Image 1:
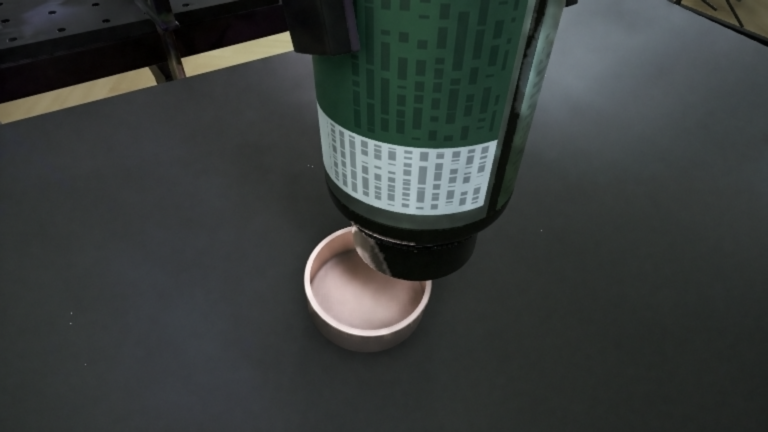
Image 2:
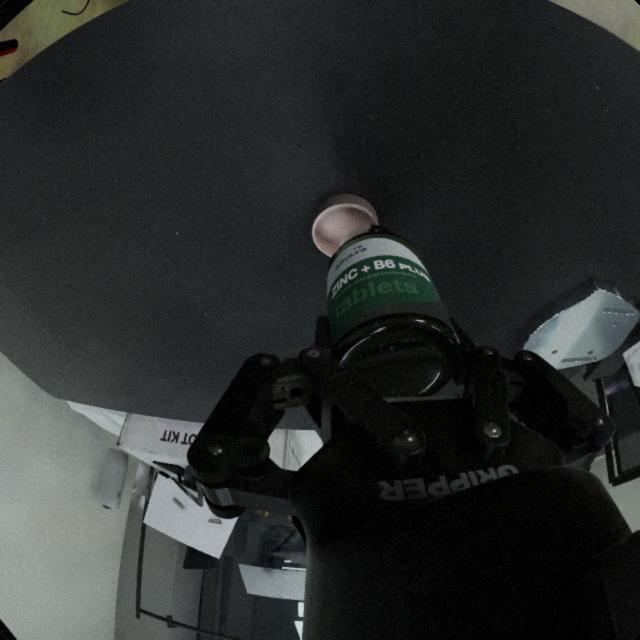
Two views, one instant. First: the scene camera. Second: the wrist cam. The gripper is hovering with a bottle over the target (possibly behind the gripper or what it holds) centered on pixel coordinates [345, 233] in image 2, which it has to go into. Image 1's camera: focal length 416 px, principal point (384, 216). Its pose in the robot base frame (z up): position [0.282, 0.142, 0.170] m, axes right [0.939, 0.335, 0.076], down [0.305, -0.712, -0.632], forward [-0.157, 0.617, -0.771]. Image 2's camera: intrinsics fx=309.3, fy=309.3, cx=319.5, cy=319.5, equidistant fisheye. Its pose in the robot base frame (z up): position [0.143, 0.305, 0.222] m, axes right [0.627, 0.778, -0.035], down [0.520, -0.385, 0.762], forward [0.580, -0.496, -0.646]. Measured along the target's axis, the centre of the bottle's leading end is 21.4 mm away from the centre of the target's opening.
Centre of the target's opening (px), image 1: (368, 275)
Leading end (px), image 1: (413, 233)
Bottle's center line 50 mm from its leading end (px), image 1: (422, 119)
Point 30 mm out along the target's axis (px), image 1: (372, 231)
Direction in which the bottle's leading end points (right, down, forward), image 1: [-0.01, 0.74, 0.67]
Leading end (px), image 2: (370, 254)
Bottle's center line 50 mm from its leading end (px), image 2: (379, 293)
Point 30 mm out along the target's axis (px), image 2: (347, 257)
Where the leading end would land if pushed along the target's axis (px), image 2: (367, 237)
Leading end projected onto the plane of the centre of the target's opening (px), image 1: (407, 263)

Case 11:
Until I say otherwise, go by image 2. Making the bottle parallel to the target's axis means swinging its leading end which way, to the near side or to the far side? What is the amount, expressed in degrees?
Near side, 9.0°

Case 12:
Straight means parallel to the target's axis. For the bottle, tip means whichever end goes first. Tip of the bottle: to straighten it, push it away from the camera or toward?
Toward

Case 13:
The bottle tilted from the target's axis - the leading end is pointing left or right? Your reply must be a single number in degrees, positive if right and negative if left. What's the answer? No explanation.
-2.4

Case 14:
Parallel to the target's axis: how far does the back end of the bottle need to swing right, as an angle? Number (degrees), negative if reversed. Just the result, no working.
-2.4

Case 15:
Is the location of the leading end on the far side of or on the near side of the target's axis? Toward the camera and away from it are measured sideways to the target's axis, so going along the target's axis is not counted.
Far side

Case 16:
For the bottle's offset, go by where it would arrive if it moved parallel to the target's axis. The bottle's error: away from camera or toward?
Away from the camera.

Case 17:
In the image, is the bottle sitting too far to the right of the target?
Yes

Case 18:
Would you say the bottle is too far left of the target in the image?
No

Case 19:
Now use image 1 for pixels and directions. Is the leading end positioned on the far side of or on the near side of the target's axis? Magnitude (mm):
Far side, 9 mm
